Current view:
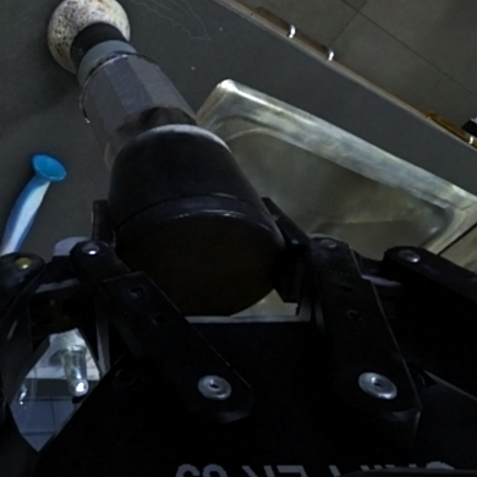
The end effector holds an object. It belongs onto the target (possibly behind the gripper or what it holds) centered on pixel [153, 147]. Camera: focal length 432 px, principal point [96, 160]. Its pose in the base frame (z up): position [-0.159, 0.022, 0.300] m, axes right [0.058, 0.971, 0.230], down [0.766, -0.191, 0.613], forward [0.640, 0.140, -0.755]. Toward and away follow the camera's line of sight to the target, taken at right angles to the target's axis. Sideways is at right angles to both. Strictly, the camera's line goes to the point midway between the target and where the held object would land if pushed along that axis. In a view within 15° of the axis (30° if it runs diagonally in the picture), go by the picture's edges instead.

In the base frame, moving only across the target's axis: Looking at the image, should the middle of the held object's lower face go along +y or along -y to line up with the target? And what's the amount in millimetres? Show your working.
Move right ≈ -1.1 mm, along [-0.41, 0.91, 0.00]
Move farther from the camera ≈ 9.0 mm, along [0.91, 0.41, 0.00]
y: -1.1 × 0.91 + 9.0 × 0.41 = 2.7 mm
So: +y, 2.7 mm

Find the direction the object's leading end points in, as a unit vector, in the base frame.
[0.02, 0.23, -0.97]

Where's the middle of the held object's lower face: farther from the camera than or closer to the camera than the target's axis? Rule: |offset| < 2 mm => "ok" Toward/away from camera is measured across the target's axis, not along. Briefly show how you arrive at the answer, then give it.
Leading end at [170, 173], target at [153, 147]
Gap along the axis ≈ 28.5 mm
Pushed straight on, it lands at [148, 134]
Its miss has a component of 14.2 px closer to the camera
Scale that way ≈ 1.58 px/mm
Offset = 14.2 / 1.58 = 9.0 mm
So: Closer

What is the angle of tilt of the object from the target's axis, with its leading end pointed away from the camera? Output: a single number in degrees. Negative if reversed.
6

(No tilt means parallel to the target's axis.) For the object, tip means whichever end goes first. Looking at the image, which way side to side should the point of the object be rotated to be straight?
Left

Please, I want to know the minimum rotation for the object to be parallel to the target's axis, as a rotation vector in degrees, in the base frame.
[-13, 1, 0]

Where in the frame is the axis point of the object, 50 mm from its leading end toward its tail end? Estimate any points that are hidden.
[192, 273]

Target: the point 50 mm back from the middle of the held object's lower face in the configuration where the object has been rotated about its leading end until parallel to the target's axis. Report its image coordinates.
[225, 270]

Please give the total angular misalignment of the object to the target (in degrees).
13°
